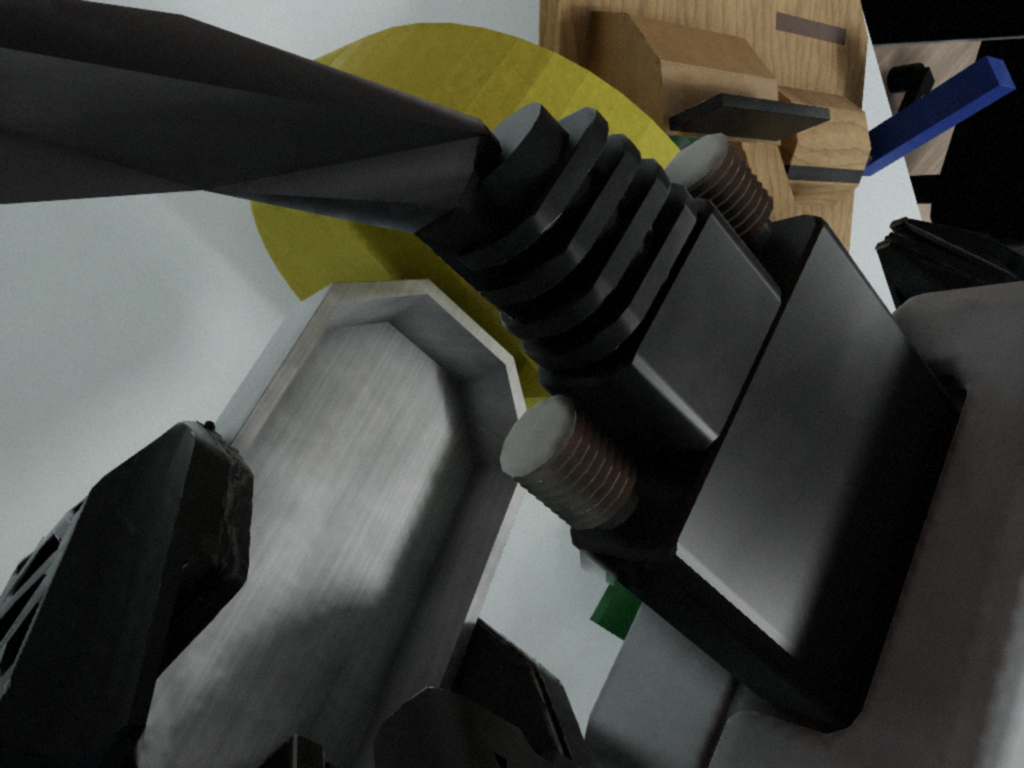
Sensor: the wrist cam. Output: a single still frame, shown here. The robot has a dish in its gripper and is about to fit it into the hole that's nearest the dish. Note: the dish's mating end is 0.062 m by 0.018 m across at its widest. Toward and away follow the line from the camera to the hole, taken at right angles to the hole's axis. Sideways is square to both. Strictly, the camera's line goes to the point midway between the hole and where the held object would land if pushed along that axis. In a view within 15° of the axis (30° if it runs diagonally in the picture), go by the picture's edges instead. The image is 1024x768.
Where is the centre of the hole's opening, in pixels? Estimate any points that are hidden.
(457, 315)

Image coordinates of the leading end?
(449, 329)

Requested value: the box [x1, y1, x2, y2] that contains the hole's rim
[345, 209, 559, 398]

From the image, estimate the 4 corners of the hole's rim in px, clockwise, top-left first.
(345, 225), (397, 209), (559, 396), (504, 398)

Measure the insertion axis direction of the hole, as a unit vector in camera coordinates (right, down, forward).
[0.43, -0.78, 0.46]

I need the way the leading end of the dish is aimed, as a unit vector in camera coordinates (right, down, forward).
[0.33, -0.77, 0.54]

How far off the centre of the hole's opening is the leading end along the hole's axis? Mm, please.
5.8 mm

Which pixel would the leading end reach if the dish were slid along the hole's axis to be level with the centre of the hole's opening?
(460, 311)

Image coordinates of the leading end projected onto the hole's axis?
(446, 333)

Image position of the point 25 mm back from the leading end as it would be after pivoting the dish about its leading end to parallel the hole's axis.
(396, 414)

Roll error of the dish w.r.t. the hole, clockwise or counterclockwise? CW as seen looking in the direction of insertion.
Counterclockwise

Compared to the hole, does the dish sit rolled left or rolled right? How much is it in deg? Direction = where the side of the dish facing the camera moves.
Left, 7.9 deg

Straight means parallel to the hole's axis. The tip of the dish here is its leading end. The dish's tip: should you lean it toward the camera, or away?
toward

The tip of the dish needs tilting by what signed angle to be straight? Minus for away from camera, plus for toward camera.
+6.2°

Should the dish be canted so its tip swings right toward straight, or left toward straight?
Right

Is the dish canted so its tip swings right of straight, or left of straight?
Left

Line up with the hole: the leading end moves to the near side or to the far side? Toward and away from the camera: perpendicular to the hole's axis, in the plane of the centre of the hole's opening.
Far side
